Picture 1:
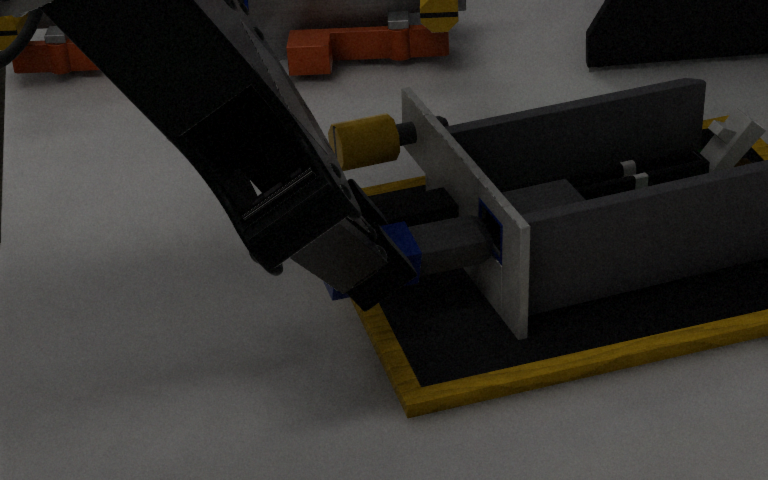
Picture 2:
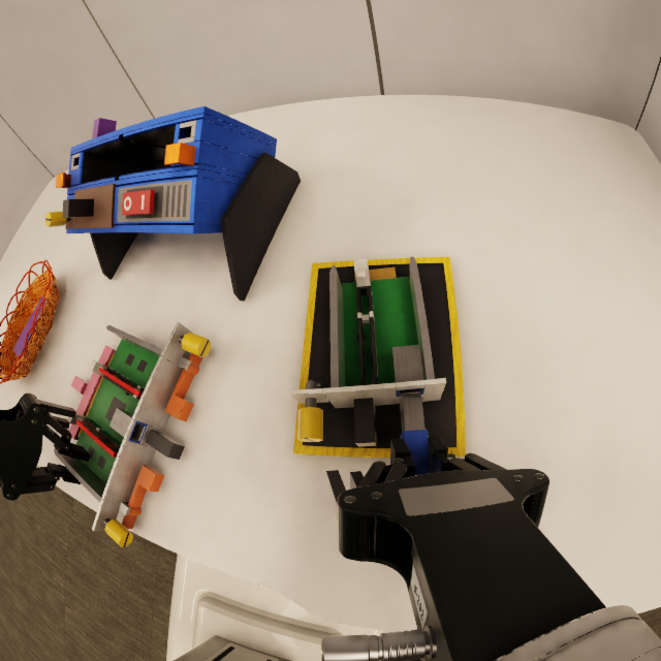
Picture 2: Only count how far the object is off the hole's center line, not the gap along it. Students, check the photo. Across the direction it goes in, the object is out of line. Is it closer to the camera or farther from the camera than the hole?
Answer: Farther
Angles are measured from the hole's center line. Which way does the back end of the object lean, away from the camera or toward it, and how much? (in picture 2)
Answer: Toward the camera, 2 degrees.
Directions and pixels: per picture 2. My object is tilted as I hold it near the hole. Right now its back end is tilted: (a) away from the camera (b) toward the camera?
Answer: b
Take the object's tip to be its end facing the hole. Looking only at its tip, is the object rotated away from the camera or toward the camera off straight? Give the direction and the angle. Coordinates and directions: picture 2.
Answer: Away from the camera, 2°
